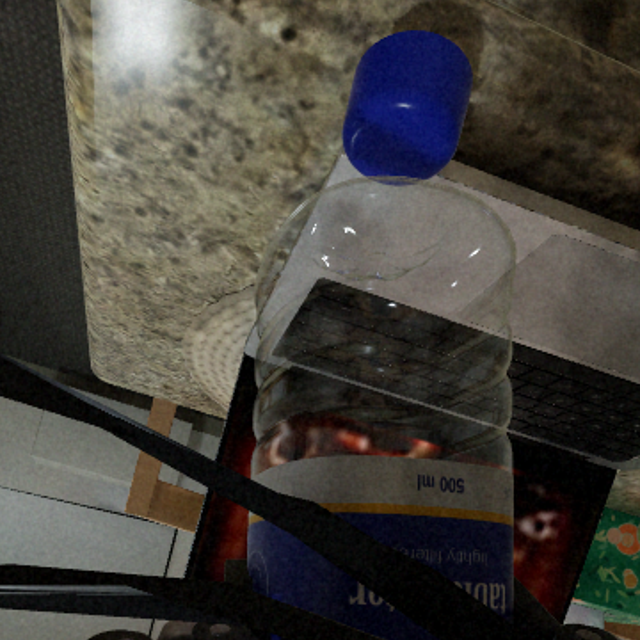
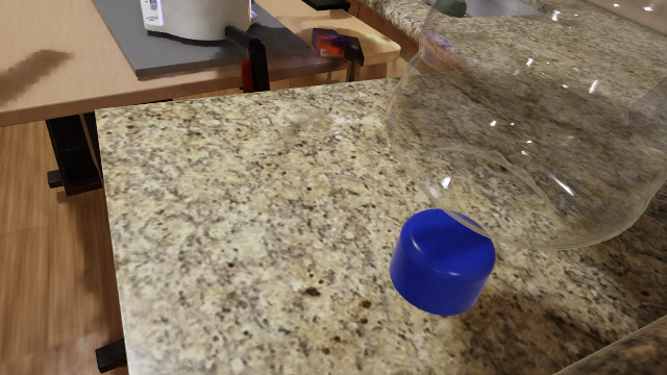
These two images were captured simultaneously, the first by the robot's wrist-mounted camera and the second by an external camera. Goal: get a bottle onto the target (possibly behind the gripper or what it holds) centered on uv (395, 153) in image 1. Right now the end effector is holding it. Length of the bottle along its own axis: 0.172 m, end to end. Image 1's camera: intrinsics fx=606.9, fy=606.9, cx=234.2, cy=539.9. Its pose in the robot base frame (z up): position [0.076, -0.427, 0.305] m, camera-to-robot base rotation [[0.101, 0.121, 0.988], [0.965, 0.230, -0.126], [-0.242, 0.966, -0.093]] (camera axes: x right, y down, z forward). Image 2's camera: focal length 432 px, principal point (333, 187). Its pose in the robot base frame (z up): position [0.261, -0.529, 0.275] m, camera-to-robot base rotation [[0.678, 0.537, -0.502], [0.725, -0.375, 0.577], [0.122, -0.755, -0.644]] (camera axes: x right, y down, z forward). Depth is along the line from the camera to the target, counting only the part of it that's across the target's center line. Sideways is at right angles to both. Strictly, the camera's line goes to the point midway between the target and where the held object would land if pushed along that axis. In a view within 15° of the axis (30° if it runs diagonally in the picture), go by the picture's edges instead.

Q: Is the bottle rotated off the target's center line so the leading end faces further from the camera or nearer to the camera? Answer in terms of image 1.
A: nearer
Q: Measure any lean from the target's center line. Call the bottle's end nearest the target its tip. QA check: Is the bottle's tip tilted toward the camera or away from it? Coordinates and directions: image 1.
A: The tip is tilted 2.3° toward the camera.
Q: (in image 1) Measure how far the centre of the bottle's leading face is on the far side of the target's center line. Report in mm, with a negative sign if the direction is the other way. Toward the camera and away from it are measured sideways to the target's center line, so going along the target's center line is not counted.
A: +3.0
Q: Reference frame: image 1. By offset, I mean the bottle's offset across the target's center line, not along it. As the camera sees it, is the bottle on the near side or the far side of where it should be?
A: the far side
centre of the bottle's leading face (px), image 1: (377, 237)
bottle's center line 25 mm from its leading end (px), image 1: (375, 328)
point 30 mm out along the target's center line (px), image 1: (370, 257)
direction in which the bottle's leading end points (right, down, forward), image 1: [0.04, -1.00, 0.08]
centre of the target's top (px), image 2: (451, 236)
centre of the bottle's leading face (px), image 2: (485, 186)
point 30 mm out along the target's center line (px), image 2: (484, 159)
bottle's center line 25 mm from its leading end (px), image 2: (534, 106)
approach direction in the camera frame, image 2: [-0.12, 0.76, 0.64]
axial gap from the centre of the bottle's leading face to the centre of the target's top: 22.2 mm
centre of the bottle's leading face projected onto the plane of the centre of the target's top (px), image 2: (460, 241)
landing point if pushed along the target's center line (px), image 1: (395, 161)
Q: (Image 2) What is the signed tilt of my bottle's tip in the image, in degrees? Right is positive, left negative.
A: -6.0°
